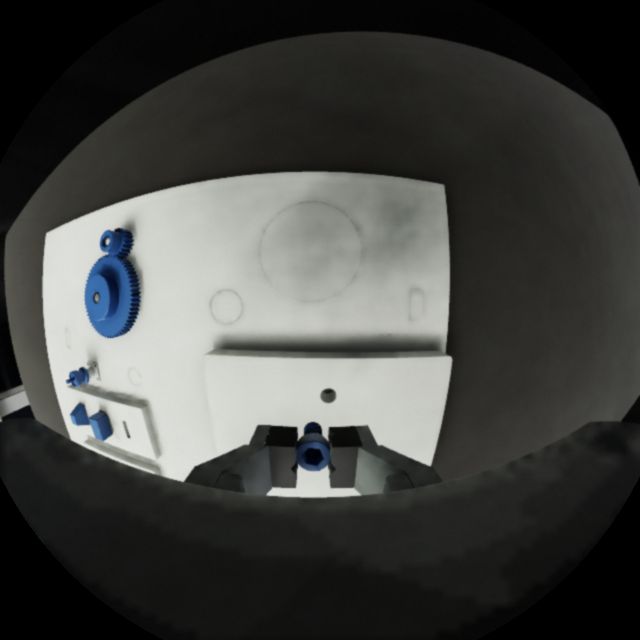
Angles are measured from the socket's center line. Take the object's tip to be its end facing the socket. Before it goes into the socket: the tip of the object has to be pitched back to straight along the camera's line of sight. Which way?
Toward the lens
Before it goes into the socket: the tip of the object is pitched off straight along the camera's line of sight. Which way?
Away from the lens
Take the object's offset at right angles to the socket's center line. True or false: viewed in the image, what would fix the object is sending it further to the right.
True
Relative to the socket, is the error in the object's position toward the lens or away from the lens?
Away from the lens
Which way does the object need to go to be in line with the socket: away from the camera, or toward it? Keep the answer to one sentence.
It needs to go toward the camera.
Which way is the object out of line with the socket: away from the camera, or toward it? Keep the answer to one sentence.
It is out of line away from the camera.
